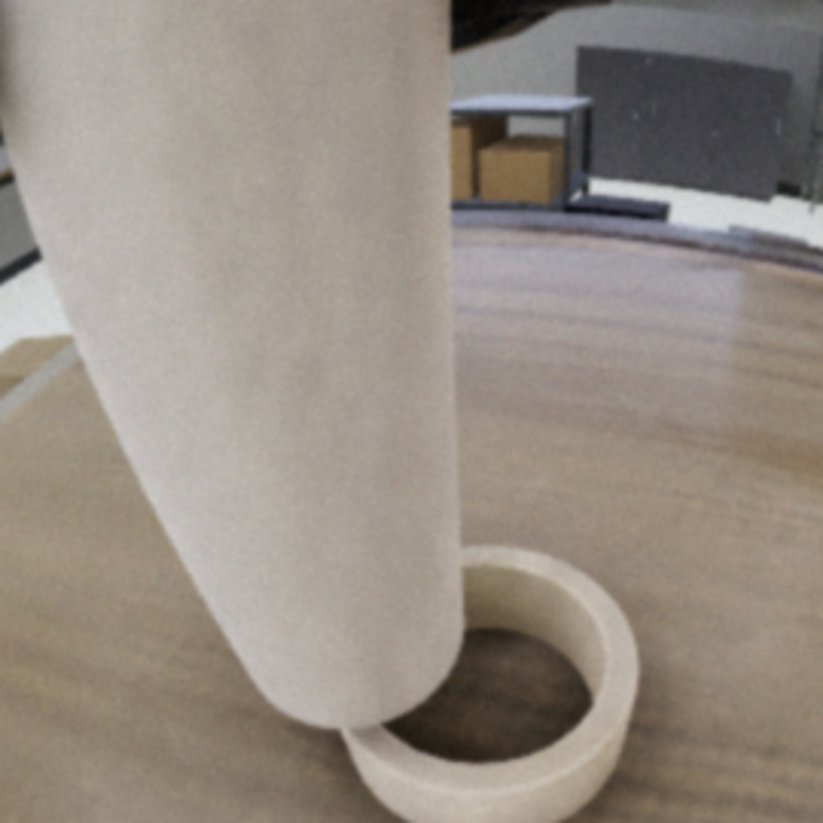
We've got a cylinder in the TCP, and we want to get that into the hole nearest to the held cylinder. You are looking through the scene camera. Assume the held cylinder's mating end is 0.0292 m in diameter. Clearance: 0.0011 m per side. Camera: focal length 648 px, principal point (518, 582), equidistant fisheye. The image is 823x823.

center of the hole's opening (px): (481, 649)
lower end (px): (351, 626)
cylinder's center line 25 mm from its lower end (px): (312, 490)
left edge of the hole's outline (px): (355, 672)
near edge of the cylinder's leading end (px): (364, 728)
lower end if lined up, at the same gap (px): (480, 634)
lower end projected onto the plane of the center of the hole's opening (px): (356, 640)
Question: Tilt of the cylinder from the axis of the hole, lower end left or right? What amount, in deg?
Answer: 0 degrees
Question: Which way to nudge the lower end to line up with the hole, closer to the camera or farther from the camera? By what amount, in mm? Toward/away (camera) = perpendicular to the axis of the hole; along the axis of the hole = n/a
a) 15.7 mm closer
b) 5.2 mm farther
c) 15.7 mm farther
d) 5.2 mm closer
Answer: d
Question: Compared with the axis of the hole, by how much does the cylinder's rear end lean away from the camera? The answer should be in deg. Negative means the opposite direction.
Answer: -8
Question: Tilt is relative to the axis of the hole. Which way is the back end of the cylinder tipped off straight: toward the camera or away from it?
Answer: The back end is tipped toward the camera.
